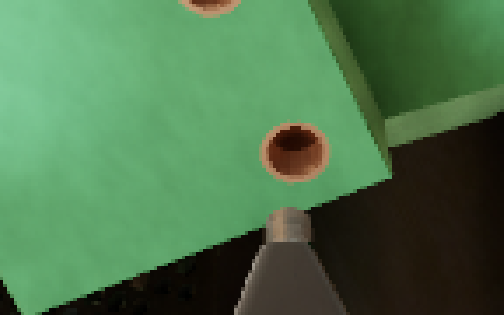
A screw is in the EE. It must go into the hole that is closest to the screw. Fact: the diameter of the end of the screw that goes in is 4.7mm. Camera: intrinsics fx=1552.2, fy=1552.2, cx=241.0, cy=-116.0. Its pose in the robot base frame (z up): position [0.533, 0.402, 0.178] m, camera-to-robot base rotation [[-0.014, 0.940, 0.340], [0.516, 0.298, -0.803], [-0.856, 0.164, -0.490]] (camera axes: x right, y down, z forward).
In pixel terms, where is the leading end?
[288, 220]
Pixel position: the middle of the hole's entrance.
[295, 152]
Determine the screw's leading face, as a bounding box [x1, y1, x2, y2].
[266, 202, 311, 237]
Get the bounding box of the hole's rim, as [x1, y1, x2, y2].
[267, 127, 323, 176]
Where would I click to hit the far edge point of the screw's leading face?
[289, 237]
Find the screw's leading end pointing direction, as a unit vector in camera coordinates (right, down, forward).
[0.00, -0.48, 0.87]
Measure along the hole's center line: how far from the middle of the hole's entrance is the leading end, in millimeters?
17.3 mm
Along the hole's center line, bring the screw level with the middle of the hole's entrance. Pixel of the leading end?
[286, 138]
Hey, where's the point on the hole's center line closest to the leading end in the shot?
[299, 235]
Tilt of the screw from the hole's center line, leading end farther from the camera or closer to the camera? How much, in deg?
Unclear from this view: somewhere between 40.0° closer and 3.0° closer. I'd look again from closer, or from another side.
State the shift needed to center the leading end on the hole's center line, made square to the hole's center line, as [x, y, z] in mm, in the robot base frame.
[1.8, 0.6, -1.0]
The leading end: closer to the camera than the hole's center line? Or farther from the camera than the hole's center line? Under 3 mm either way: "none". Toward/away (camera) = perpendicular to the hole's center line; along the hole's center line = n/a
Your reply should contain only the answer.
none
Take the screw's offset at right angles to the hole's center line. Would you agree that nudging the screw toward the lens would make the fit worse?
Yes
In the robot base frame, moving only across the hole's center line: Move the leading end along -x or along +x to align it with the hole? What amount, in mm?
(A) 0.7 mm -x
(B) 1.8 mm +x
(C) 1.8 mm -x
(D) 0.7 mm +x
B
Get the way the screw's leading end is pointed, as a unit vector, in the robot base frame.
[-0.16, -0.84, -0.51]
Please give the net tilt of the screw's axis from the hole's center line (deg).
9.1°
